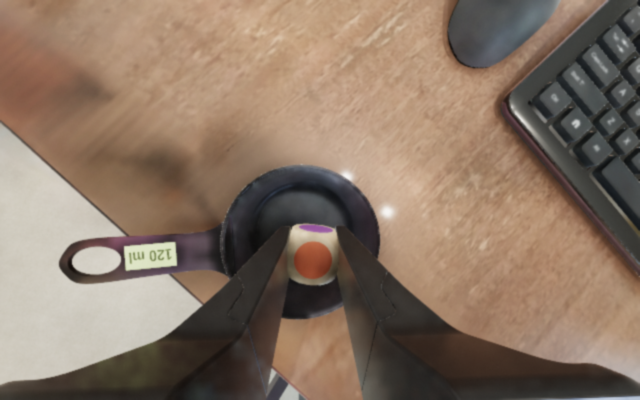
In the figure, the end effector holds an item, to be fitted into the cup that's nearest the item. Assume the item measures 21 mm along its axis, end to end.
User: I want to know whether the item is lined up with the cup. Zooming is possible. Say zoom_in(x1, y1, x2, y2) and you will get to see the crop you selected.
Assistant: zoom_in(140, 30, 490, 380)
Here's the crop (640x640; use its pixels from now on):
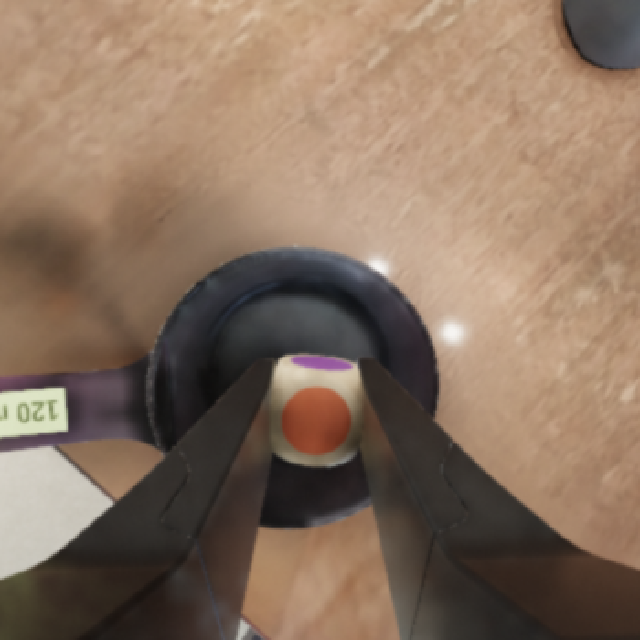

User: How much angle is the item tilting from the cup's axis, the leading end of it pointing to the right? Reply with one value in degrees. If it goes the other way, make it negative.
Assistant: 3

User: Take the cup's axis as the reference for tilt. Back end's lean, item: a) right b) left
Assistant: b

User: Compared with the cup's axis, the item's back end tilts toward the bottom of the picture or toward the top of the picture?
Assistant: Down

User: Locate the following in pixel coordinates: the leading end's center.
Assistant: (316, 393)

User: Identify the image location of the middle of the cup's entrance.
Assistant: (297, 387)

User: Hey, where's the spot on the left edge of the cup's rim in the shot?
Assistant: (153, 390)

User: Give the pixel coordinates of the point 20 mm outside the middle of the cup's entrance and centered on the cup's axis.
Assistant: (298, 403)

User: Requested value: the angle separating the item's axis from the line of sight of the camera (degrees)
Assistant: 16°

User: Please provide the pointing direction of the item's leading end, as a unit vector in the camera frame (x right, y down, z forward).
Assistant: [-0.03, -0.07, 1.00]

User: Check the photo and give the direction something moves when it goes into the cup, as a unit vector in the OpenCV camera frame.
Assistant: [-0.09, 0.00, 1.00]

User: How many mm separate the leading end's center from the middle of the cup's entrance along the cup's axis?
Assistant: Hard to tell when looking along the axis: about 5 to 18 mm. A look from the side would help.

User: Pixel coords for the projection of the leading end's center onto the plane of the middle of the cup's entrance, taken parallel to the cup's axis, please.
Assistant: (315, 387)

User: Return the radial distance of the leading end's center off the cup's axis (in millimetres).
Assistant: 5 mm
